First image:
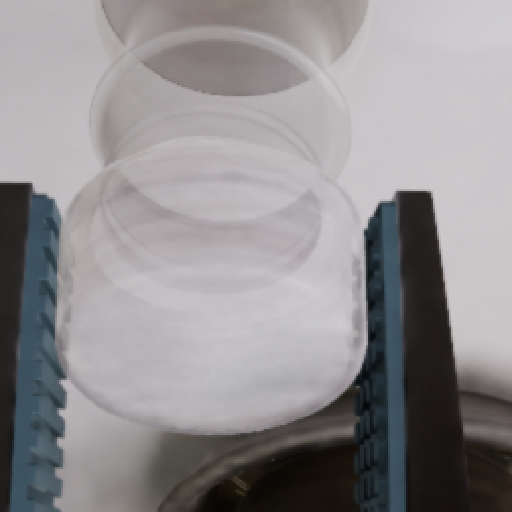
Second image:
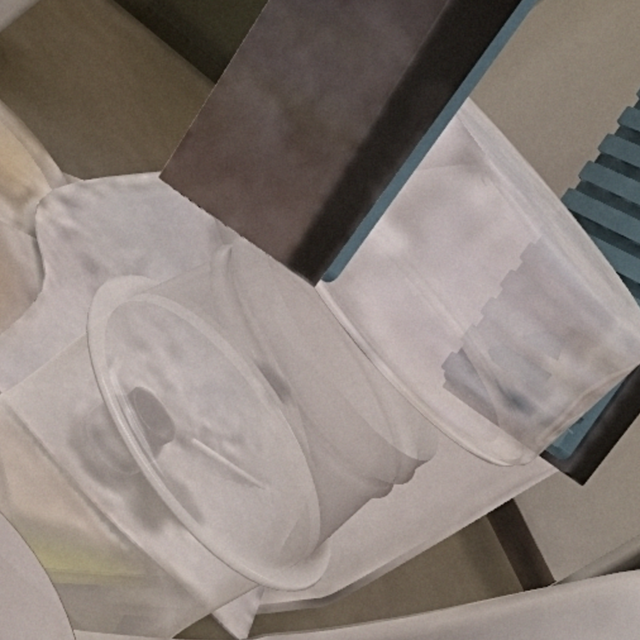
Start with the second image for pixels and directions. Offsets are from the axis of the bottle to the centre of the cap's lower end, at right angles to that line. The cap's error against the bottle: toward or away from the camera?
Toward

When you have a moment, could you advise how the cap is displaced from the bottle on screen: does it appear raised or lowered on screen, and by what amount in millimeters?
Lowered, 0.8 mm

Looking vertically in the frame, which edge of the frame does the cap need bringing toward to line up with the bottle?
The top edge

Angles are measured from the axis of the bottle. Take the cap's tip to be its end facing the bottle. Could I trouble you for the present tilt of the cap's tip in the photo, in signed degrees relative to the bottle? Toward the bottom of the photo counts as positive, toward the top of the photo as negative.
+6°
